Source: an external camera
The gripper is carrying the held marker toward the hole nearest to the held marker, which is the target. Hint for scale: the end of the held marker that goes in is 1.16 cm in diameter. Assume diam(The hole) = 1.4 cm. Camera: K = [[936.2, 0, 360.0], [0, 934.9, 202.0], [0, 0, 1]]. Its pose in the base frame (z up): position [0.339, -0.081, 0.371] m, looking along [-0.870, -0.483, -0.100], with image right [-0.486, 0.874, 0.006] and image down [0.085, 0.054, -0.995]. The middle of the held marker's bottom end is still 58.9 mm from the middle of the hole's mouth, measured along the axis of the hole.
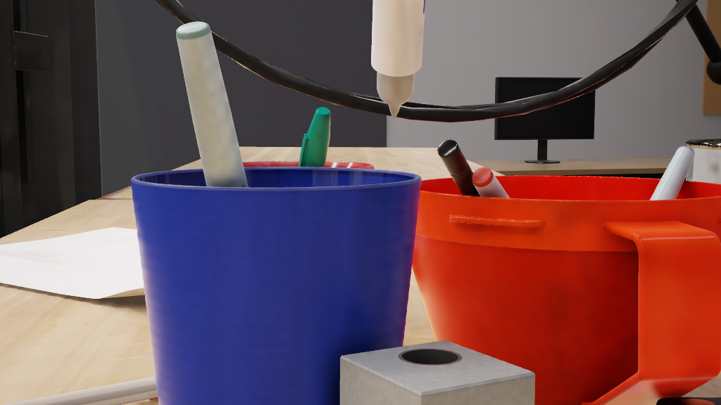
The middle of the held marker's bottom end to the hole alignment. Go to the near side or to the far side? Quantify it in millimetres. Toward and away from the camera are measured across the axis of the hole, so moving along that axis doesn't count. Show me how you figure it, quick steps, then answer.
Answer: Bottom at (394, 117), hole at (430, 356)
Gap along the axis ≈ 58.9 mm
Pushed straight in, it lands at (391, 356)
Its miss has a component of 1.0 px to the near side
Scale that way ≈ 1.07 px/mm
Offset = 1.0 / 1.07 = 0.9 mm
So: 0.9 mm to the far side
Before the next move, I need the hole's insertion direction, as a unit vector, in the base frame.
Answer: [0.00, 0.00, -1.00]
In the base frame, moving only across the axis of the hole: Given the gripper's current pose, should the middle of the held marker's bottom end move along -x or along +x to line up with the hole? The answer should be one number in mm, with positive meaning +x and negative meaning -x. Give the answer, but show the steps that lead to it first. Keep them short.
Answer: Move right ≈ 9.4 mm, along [-0.44, 0.90, 0.00]
Move to the far side ≈ 1.0 mm, along [-0.90, -0.44, 0.00]
x: 9.4 × -0.44 + 1.0 × -0.9 = -5.0 mm
So: -5.0
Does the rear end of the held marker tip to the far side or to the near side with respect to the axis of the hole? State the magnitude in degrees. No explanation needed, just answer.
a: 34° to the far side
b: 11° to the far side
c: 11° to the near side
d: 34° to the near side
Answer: d
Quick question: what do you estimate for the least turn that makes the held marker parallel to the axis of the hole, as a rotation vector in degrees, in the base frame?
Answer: [17, -29, 0]
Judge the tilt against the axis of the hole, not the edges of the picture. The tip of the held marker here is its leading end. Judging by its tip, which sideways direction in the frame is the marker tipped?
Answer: Left
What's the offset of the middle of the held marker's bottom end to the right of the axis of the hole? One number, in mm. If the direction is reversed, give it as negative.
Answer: -9.4
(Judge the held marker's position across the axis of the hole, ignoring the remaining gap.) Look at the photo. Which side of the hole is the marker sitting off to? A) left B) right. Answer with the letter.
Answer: A
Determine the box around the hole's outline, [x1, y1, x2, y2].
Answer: [401, 349, 458, 364]
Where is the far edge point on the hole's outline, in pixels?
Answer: (429, 349)
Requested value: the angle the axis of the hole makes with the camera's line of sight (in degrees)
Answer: 75
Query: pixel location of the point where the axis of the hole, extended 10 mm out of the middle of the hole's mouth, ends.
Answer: (430, 316)
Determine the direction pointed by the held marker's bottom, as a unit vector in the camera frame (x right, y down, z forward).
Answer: [-0.01, 0.77, 0.64]
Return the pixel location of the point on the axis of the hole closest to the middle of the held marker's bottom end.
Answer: (433, 117)
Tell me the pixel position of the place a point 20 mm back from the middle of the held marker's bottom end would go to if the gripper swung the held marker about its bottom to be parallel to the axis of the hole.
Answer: (394, 33)
